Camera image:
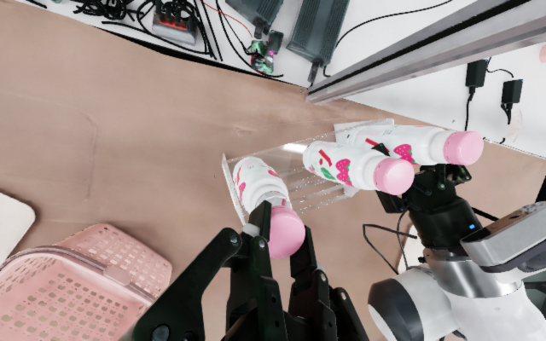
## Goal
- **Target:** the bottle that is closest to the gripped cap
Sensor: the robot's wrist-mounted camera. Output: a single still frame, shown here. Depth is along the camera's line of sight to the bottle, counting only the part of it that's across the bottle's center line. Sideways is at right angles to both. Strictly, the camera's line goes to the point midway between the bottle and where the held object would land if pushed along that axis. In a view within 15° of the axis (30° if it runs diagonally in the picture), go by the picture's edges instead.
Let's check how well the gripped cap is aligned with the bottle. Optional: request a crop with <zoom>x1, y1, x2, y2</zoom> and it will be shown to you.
<zoom>210, 160, 310, 260</zoom>
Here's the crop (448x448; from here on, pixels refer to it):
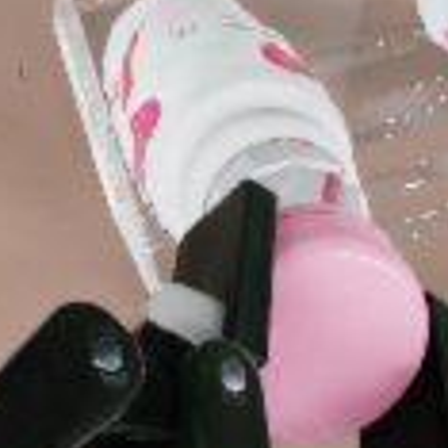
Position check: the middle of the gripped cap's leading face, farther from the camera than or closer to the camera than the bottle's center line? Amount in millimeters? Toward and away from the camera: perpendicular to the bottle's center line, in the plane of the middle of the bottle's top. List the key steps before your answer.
Leading end at (302, 300), bottle at (294, 236)
Gap along the axis ≈ 17.8 mm
Pushed straight on, it lands at (280, 261)
Its miss has a component of 14.5 px farther from the camera
Scale that way ≈ 4.31 px/mm
Offset = 14.5 / 4.31 = 3.4 mm
So: Farther, 3.4 mm
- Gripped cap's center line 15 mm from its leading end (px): (323, 344)
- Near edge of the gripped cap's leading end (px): (253, 219)
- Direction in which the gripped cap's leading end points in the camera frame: [-0.23, -0.22, 0.95]
